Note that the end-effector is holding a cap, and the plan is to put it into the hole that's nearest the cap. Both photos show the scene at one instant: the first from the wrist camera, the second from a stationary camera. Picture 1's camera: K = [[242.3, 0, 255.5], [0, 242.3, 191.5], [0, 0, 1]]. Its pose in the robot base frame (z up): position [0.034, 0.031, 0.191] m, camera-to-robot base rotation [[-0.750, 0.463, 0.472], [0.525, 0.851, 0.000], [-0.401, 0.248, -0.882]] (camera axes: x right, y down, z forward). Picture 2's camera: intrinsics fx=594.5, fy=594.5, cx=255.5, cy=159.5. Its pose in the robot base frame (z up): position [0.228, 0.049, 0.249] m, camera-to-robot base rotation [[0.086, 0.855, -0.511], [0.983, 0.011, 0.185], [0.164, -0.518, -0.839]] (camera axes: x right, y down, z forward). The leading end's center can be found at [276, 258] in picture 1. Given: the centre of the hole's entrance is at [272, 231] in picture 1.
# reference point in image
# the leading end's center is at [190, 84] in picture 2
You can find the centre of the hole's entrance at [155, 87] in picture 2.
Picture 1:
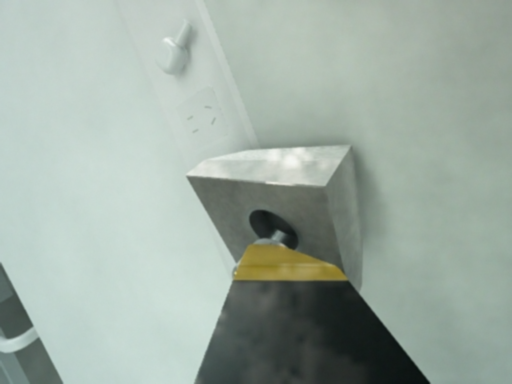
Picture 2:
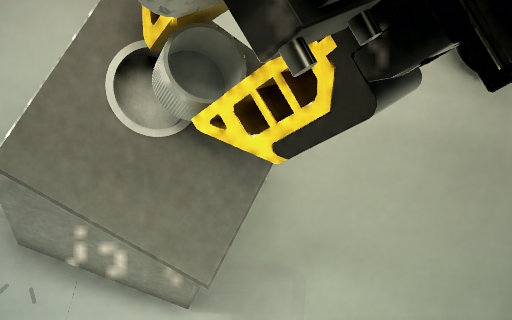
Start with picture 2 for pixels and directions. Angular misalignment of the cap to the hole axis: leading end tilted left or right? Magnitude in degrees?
3° right
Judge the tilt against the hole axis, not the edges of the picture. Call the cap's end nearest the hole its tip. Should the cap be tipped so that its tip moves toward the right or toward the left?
Its tip should move toward the left.
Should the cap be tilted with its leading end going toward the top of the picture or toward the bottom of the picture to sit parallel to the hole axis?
up
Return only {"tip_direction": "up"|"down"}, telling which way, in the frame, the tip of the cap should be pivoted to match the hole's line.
{"tip_direction": "up"}
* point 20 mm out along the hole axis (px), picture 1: [251, 261]
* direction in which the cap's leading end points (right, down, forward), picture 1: [0.50, -0.51, 0.69]
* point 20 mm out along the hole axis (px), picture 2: [171, 74]
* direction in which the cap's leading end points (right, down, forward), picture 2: [-0.35, 0.24, 0.91]
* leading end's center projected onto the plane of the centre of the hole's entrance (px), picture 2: [182, 90]
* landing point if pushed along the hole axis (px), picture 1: [284, 244]
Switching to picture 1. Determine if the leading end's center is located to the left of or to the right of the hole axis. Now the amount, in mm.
9 mm right
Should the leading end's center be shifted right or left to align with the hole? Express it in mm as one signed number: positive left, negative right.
9
